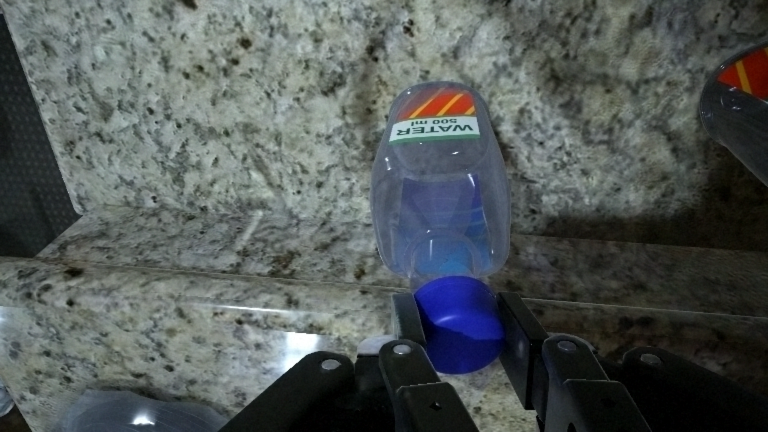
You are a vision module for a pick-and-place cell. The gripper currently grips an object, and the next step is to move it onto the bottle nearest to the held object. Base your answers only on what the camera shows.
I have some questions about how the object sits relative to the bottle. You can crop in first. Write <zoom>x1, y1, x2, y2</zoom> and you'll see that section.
<zoom>390, 240, 540, 390</zoom>
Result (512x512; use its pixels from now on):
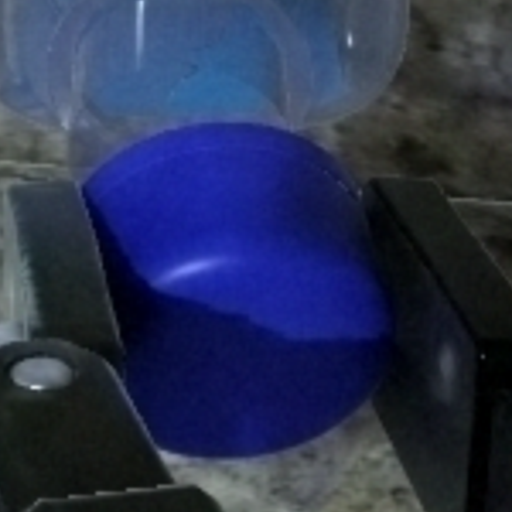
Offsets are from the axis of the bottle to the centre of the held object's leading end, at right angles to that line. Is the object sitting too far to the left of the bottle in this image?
No
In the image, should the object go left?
Yes
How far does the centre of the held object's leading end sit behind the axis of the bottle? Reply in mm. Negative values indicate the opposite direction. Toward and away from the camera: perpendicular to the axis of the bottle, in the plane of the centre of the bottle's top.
-2.8
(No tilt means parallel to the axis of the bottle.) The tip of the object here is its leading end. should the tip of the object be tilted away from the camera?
yes
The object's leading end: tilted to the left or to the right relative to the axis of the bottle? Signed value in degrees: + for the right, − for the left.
-7
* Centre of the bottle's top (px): (179, 157)
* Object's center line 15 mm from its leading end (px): (234, 344)
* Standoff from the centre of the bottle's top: 15.2 mm
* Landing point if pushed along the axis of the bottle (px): (208, 138)
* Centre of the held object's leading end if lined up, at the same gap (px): (180, 252)
